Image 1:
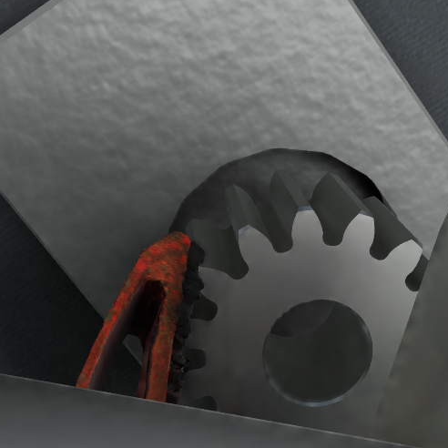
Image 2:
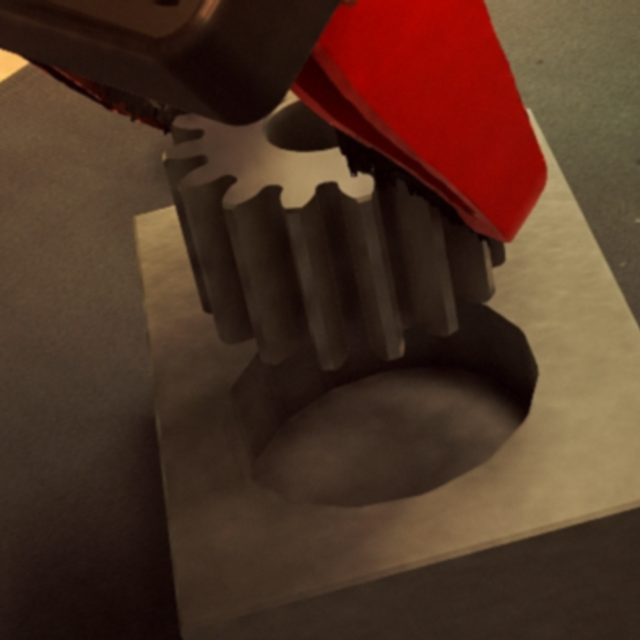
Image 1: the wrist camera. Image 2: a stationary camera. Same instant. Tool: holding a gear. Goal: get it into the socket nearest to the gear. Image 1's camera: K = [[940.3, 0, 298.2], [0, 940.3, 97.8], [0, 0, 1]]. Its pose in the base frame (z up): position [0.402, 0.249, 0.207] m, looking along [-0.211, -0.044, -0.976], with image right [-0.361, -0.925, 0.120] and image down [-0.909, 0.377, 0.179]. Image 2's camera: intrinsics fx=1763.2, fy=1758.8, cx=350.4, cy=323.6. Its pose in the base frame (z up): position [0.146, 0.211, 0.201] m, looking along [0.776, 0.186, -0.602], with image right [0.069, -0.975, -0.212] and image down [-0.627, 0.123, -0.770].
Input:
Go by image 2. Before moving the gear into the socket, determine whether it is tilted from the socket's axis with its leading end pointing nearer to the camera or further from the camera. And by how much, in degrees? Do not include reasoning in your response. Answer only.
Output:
Nearer, 1°
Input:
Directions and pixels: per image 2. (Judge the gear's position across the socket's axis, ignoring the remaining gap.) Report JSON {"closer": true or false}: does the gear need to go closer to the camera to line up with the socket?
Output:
{"closer": true}
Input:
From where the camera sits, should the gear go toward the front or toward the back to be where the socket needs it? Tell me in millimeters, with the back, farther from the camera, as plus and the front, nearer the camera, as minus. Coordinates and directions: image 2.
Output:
-2.9 mm
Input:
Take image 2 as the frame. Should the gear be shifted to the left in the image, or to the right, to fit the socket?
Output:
It should be shifted to the left.
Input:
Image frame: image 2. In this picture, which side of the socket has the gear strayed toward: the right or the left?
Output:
It has strayed toward the right.
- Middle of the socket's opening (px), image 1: [284, 268]
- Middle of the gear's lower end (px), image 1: [291, 292]
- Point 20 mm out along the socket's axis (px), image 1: [297, 310]
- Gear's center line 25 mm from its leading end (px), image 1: [317, 352]
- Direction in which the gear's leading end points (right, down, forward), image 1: [-0.15, -0.14, 0.98]
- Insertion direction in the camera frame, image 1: [-0.12, -0.18, 0.98]
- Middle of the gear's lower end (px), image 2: [353, 275]
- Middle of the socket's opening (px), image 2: [378, 392]
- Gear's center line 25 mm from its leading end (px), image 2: [321, 120]
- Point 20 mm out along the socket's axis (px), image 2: [348, 283]
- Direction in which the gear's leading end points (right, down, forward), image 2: [0.16, 0.79, 0.59]
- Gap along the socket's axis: 19.1 mm
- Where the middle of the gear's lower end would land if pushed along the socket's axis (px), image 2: [380, 378]
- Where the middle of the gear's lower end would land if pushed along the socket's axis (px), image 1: [280, 253]
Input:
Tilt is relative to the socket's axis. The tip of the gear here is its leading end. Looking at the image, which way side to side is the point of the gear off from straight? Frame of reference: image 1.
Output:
Left
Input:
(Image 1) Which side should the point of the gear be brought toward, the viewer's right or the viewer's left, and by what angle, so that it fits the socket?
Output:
The viewer's right, 3°
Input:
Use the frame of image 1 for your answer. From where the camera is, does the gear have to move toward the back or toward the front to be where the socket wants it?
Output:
back
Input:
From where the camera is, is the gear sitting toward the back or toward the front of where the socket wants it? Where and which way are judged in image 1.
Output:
front
